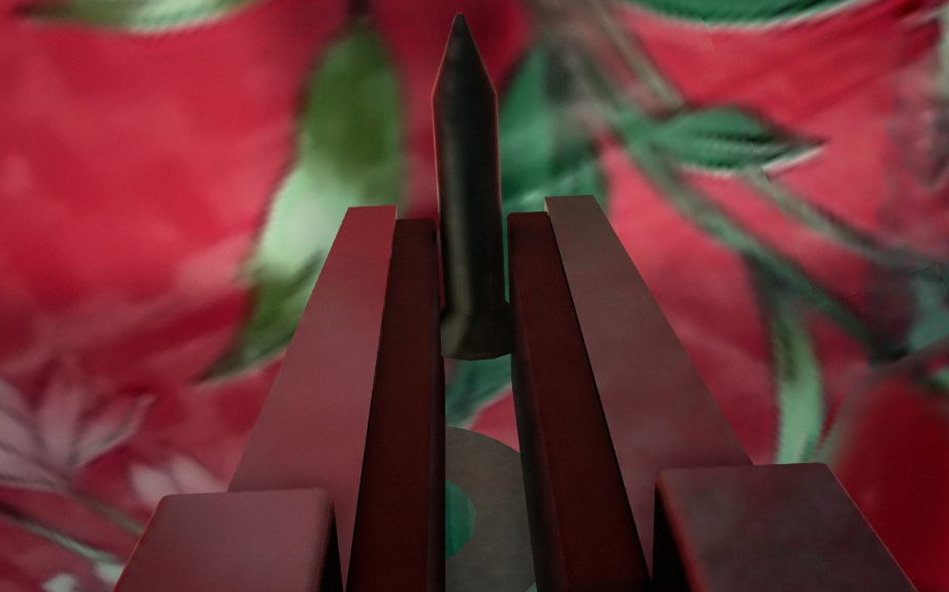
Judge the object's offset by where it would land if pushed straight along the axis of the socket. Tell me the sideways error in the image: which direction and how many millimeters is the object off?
Right, 6 mm
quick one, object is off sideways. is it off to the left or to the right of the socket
to the right
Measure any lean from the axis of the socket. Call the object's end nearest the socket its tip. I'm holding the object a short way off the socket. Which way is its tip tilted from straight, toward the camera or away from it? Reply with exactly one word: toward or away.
toward
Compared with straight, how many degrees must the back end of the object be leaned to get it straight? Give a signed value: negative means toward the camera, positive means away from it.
-8°
